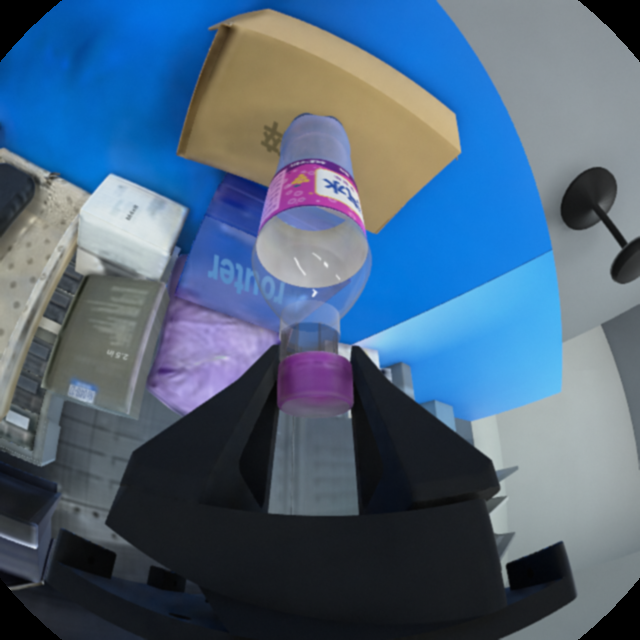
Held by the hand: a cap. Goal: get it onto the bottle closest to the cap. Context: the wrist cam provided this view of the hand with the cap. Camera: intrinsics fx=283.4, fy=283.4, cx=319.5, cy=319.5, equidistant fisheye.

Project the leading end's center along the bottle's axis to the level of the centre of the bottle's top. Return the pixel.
(315, 365)
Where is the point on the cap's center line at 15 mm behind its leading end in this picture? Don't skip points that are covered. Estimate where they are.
(315, 403)
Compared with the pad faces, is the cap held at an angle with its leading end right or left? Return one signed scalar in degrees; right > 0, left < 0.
-2
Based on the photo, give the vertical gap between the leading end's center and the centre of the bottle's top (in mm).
1 mm
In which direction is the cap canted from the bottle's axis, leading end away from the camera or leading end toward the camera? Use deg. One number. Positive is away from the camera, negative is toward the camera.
4
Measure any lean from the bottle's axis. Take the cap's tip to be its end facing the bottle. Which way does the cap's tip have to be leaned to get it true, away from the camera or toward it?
Toward
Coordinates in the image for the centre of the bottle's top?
(309, 364)
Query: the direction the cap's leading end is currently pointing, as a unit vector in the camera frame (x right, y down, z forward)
[-0.02, -0.81, 0.59]
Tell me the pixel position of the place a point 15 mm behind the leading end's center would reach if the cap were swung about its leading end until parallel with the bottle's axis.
(314, 404)
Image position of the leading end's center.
(315, 369)
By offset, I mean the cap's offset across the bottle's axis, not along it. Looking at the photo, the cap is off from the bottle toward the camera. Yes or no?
No
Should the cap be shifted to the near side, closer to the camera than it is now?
Yes
